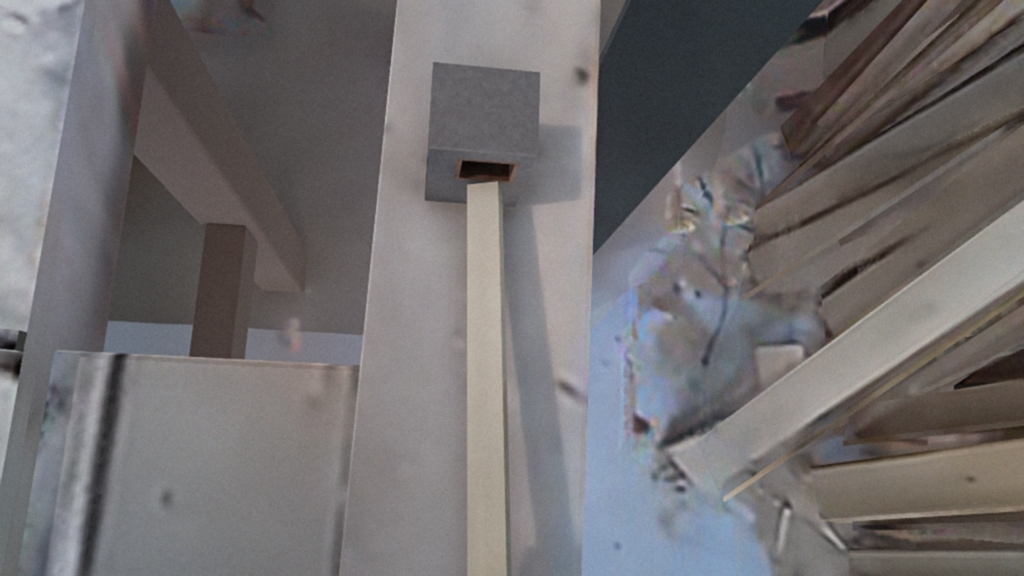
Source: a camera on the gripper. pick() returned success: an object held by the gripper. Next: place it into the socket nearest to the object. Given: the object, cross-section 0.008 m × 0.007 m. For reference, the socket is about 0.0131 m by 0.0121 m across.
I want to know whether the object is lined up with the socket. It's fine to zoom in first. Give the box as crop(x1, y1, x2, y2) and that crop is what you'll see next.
crop(370, 120, 590, 340)
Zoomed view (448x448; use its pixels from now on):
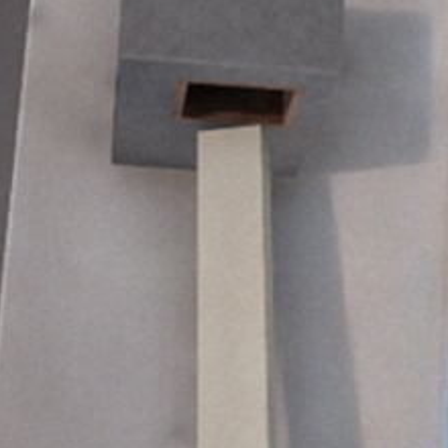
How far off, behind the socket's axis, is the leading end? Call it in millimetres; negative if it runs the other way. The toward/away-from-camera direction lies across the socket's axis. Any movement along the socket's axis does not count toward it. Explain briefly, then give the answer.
Leading end at (234, 143), socket at (236, 104)
Gap along the axis ≈ 3.3 mm
Pushed straight in, it lands at (235, 118)
Its miss has a component of 14.5 px away from the viewer
Scale that way ≈ 2.83 px/mm
Offset = 14.5 / 2.83 = 5.1 mm
So: 5.1
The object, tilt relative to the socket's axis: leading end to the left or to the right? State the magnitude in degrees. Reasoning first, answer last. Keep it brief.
Leading end at (234, 143)
30 mm back along its center line: (236, 355)
If it were straight, that would be at (224, 374)
The difference has a component of 11.8 px to the right
At about 8.26 px/mm, that's 11.8 / 8.26 = 1.4 mm
Its back end leans asin(1.4 / 30) = 3° that way, so its leading end points to the left
So: 3° left
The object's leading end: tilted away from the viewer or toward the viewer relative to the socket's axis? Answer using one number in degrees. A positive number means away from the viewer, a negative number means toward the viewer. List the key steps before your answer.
If it were straight, the object would be seen about 70° from end-on
It's seen about 56° from end-on
Its back end leans 70 - 56 = 14° toward the viewer, so its leading end points away from the viewer
So: 14
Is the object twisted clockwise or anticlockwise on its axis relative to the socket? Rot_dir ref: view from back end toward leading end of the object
Anticlockwise
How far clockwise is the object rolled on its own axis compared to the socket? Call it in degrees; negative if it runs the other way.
-16
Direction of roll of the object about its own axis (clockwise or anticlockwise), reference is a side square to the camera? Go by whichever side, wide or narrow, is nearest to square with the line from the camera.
Anticlockwise
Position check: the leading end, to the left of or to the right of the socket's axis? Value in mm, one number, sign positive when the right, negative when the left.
-0.1
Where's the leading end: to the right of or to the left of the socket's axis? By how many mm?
0.1 mm left
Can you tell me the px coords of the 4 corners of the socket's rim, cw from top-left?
(187, 82), (295, 90), (282, 125), (181, 117)
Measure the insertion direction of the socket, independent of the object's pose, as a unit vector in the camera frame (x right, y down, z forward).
[0.03, -0.98, 0.21]
